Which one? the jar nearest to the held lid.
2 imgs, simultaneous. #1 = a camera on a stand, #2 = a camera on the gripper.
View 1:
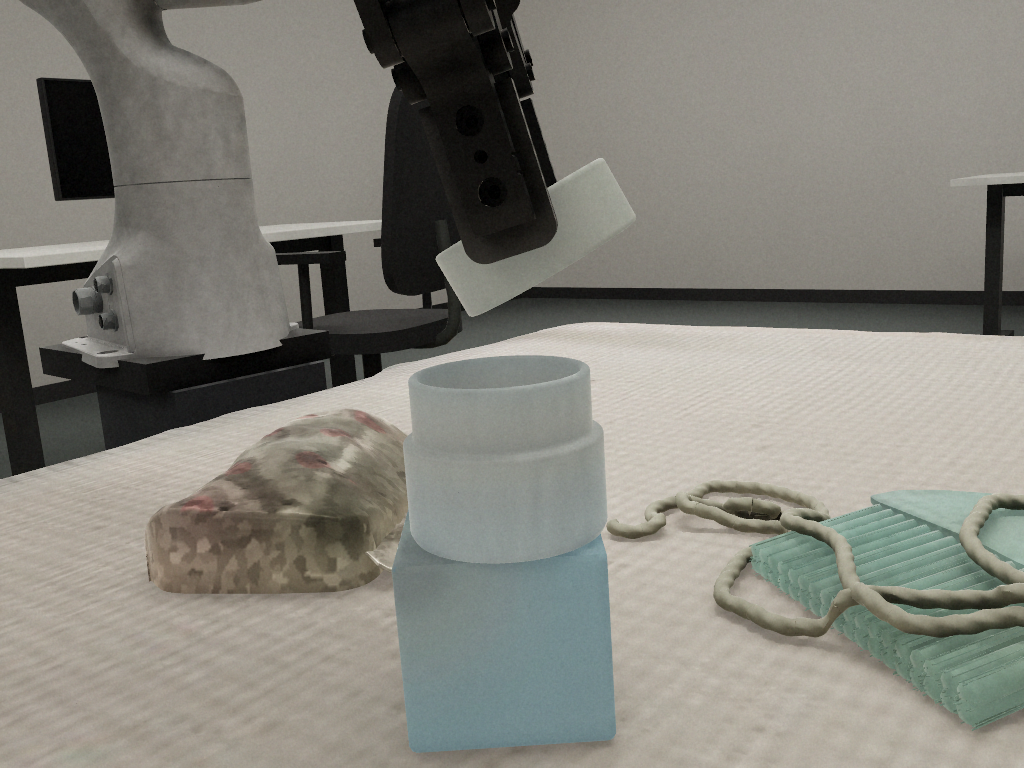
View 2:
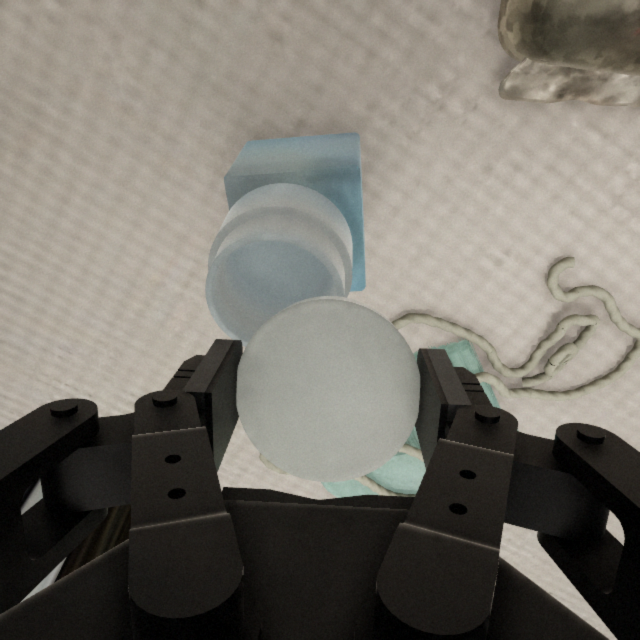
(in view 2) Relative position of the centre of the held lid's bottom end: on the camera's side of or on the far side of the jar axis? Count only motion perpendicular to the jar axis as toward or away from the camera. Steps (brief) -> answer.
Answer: View 2: leading end at [329, 379], jar at [274, 298]
View 1: leading end at [552, 268], jar at [498, 370]
Let g be the gap along the axis, d the offset away from view 2's camera, and s the offset to the right in view 2
s ≈ 20.4 mm
In view 2 it looks 19.7 mm out along the axis: 0.52 g + 0.85 d - 0.09 s = 19.7
In view 1 it looks 25.7 mm out along the axis: 0.98 g - 0.04 d + 0.18 s = 25.7
Solving: g = 22.9 mm, d = 11.3 mm
Answer: Far side
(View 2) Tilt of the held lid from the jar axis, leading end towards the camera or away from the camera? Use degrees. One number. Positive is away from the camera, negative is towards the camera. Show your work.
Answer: If it were straight, the held lid would be seen about 38° from end-on
It's seen about 12° from end-on
Its back end leans 38 - 12 = 26° towards the camera, so its leading end points away from the camera
Answer: +26
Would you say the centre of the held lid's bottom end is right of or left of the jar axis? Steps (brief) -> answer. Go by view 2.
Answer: Leading end at [329, 379], jar at [274, 298]
Gap along the axis ≈ 22.9 mm
Pushed straight on, it lands at [331, 336]
Its miss has a component of 62.1 px right
Scale that way ≈ 3.04 px/mm
Offset = 62.1 / 3.04 = 20.4 mm
Answer: Right
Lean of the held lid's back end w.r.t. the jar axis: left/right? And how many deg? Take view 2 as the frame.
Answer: Left, 4°
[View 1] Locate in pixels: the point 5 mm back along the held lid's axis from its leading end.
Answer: [543, 251]
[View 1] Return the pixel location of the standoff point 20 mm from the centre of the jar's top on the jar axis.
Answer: [493, 290]
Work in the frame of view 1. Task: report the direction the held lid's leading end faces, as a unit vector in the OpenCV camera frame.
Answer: [0.51, 0.85, 0.14]
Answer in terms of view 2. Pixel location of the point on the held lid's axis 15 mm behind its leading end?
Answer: [327, 390]
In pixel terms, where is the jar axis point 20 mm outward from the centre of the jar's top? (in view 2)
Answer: [266, 333]
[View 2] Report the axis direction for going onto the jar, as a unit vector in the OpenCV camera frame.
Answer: [0.05, -0.53, 0.84]
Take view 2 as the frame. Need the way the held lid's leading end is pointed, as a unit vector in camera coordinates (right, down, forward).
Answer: [0.05, -0.09, 0.99]
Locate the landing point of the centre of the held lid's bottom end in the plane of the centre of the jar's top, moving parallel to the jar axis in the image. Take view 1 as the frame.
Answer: [557, 354]
